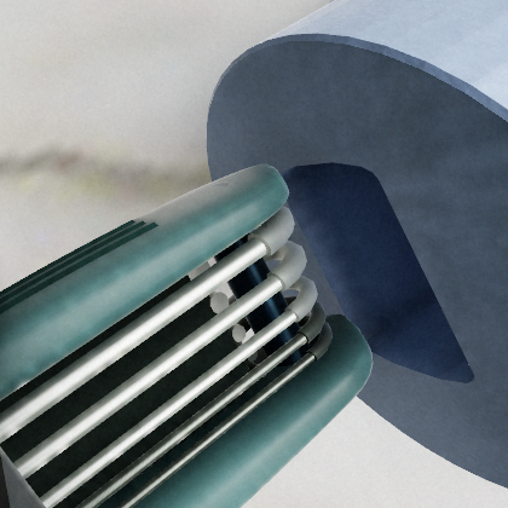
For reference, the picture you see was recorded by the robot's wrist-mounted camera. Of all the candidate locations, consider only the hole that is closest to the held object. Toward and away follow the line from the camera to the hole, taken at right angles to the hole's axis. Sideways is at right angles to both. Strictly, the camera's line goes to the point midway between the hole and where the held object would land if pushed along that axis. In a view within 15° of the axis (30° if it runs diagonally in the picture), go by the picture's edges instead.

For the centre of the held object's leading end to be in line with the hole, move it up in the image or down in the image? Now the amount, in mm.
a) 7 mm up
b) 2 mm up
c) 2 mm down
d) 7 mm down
d

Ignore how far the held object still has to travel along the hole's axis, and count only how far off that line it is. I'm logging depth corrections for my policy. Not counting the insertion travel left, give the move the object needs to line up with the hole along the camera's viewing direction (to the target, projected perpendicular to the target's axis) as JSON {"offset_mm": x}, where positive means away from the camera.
{"offset_mm": 7}

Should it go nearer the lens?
No

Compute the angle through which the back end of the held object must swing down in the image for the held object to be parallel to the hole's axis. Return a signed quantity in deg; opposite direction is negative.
0

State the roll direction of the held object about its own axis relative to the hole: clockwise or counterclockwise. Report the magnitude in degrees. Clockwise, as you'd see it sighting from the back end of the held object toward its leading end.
Clockwise, 1 degree

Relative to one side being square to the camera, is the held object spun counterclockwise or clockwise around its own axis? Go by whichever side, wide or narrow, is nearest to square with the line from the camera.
Clockwise

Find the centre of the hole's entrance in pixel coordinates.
x=366, y=270

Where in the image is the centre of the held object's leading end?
x=310, y=254

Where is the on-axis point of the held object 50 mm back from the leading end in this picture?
x=50, y=436

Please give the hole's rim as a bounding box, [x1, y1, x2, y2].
[270, 158, 483, 393]

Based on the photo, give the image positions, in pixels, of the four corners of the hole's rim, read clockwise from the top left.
x=270, y=168, x=368, y=158, x=483, y=393, x=364, y=353

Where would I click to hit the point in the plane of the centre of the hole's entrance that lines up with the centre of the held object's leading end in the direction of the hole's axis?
x=354, y=224

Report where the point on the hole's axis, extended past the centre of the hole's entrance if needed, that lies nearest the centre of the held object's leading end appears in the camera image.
x=323, y=300
